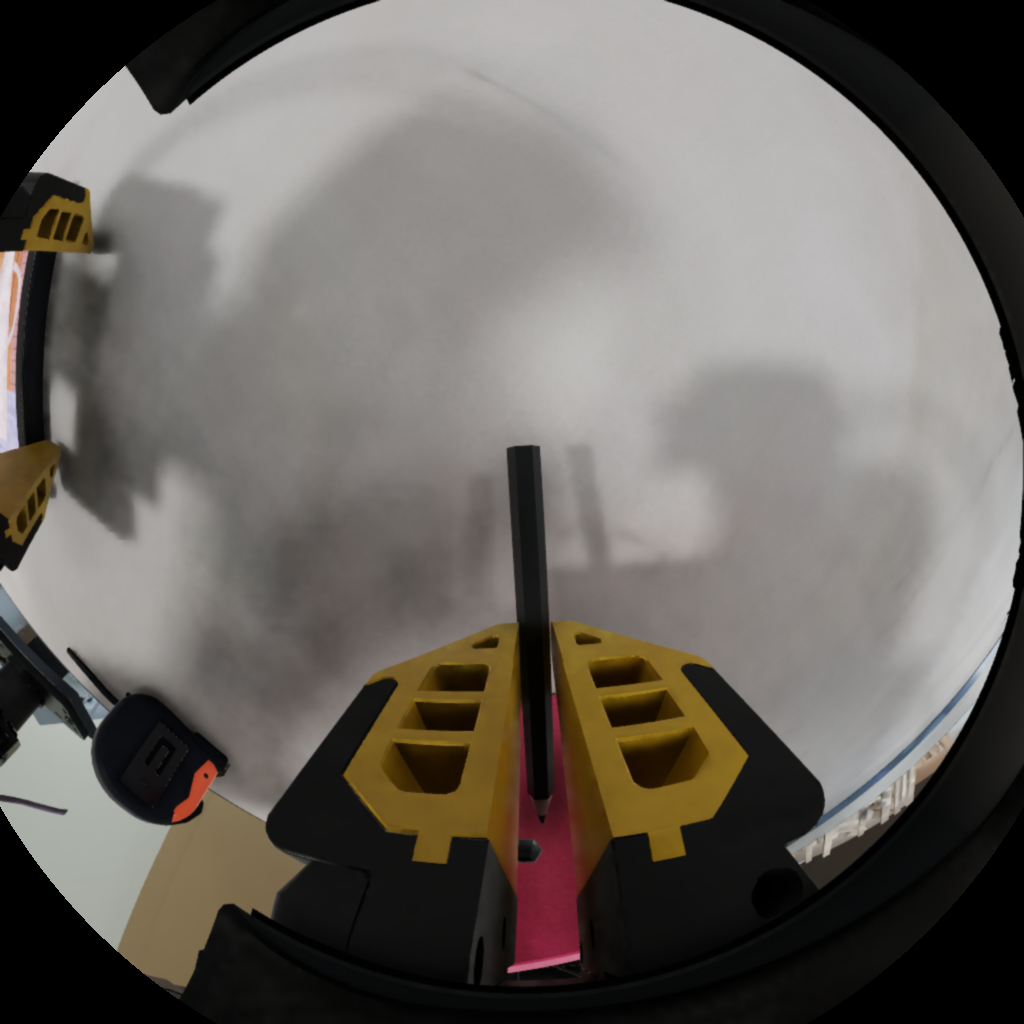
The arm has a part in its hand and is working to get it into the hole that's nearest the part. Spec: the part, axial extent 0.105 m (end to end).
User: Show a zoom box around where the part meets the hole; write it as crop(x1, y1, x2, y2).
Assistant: crop(470, 750, 610, 890)
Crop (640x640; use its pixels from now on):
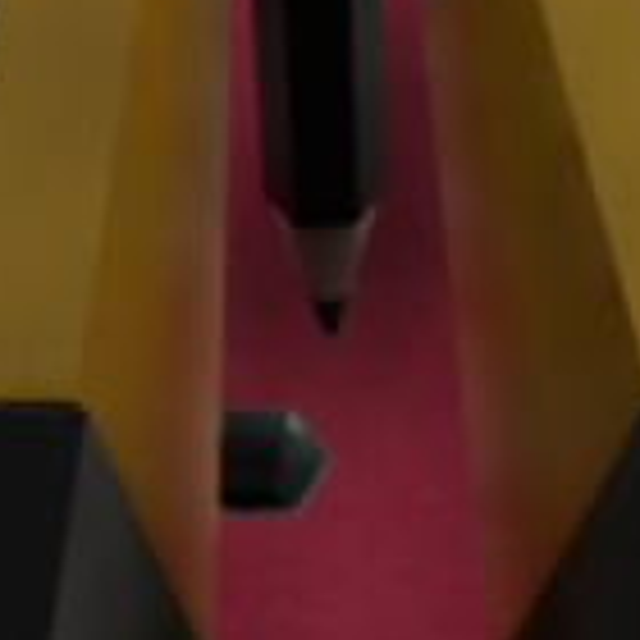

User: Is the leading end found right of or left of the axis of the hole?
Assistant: right

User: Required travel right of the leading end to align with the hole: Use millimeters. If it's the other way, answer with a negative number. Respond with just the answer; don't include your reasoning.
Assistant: -2.9

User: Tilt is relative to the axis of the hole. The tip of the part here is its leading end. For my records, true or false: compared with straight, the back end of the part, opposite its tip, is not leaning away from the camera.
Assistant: False

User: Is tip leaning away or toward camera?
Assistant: toward

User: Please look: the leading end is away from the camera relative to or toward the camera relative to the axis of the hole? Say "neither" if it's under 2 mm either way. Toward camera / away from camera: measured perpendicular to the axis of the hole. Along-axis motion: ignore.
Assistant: away

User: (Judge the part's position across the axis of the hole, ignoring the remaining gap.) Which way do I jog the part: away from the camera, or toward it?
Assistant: toward

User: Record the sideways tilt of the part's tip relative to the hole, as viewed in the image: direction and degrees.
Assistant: Right, 8°
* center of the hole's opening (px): x=258, y=459
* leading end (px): x=329, y=329
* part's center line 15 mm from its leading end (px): x=323, y=170
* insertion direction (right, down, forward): [-0.03, 0.93, 0.38]
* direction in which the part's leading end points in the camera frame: [0.06, 1.00, 0.05]
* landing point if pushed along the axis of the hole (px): x=319, y=377
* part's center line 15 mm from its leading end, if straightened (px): x=350, y=231
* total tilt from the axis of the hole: 20°
